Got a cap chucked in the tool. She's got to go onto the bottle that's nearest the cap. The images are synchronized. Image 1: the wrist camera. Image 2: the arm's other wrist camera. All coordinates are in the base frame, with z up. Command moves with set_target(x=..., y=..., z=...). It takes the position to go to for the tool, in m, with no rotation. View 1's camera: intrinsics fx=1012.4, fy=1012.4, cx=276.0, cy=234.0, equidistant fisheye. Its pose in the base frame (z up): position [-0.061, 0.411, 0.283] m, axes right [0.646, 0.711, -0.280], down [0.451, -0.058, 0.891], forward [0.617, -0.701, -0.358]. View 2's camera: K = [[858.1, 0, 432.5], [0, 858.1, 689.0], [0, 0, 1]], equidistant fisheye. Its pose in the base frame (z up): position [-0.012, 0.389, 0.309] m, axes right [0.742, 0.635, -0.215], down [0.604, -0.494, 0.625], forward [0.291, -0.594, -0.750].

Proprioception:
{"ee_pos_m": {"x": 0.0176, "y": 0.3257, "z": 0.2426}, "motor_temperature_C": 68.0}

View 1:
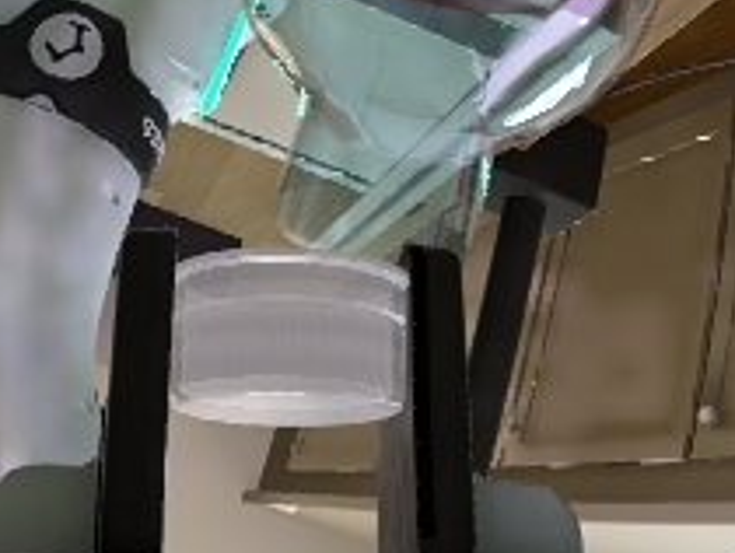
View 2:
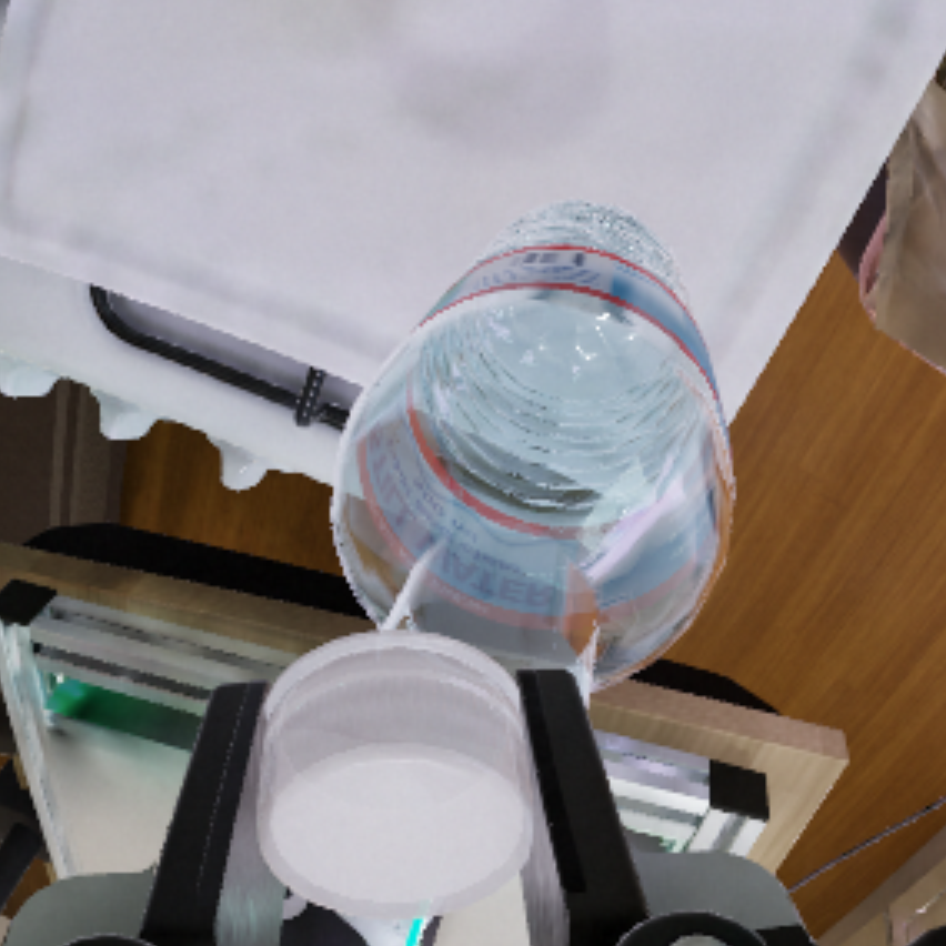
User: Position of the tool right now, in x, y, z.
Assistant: {"x": 0.0176, "y": 0.3257, "z": 0.2426}
